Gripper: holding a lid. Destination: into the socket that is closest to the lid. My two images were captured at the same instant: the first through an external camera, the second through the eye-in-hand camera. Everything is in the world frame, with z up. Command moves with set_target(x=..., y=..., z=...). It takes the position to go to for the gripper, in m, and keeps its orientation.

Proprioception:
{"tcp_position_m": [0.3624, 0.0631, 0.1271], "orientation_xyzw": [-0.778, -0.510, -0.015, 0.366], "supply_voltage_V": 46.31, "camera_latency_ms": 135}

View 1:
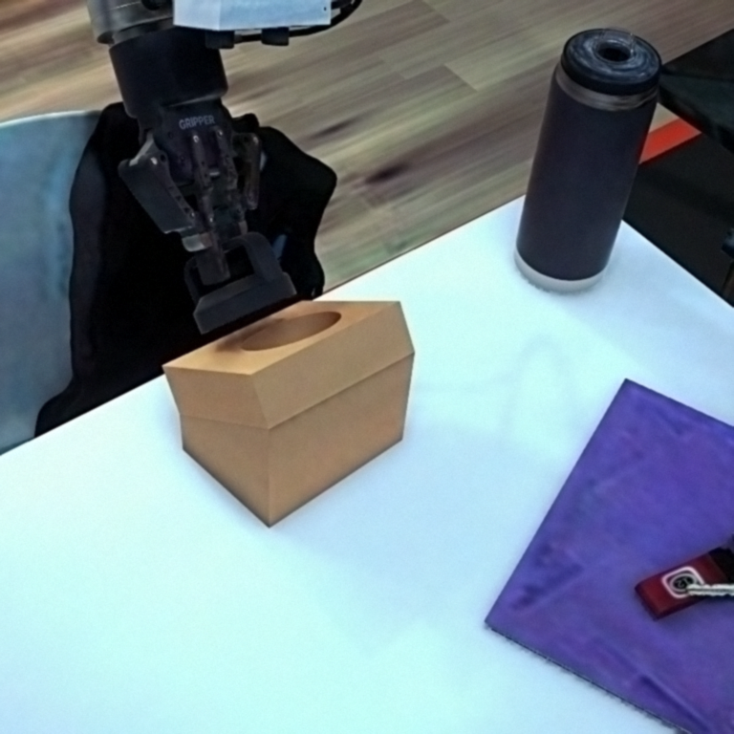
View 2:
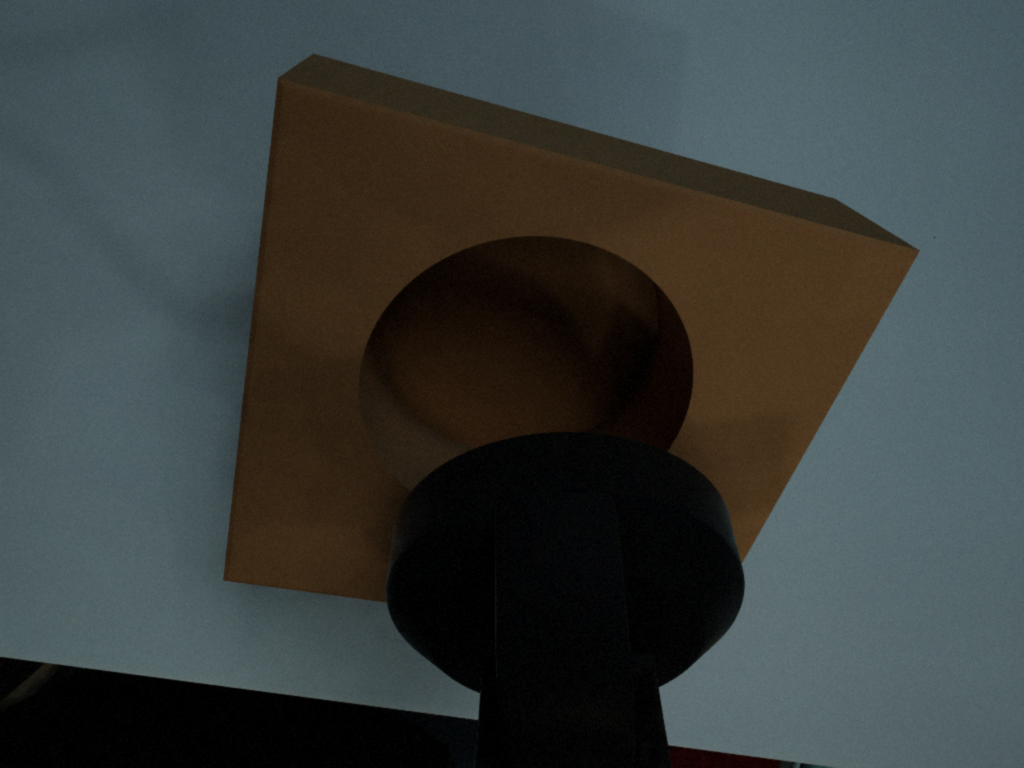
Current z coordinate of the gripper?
0.1271 m
